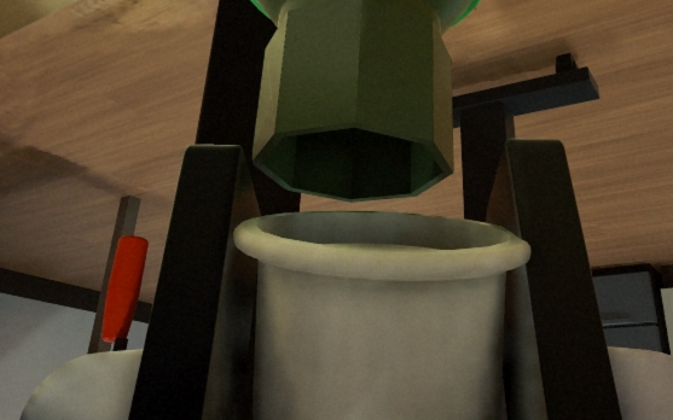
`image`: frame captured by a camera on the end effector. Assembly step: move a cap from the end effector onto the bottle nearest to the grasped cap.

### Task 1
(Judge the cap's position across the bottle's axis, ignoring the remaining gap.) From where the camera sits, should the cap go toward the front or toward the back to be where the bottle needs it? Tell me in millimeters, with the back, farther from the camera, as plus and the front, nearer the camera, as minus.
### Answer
+10.4 mm
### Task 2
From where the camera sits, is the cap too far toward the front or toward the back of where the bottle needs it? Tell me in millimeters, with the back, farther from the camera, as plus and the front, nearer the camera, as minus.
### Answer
-10.4 mm
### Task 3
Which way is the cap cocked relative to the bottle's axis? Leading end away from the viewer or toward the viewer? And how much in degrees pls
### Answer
Toward, 26°
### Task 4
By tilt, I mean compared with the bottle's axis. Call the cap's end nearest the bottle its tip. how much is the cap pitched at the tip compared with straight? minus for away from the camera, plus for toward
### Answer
+26°
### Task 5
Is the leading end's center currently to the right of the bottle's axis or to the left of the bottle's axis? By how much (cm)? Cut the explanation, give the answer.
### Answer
Right, 0.43 cm
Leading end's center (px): (383, 227)
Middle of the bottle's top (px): (353, 167)
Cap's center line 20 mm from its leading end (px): (376, 390)
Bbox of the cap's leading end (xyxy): [234, 209, 533, 255]
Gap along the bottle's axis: 1.22 cm
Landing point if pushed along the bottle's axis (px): (385, 138)
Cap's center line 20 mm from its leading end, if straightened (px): (378, 403)
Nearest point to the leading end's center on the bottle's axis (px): (348, 249)
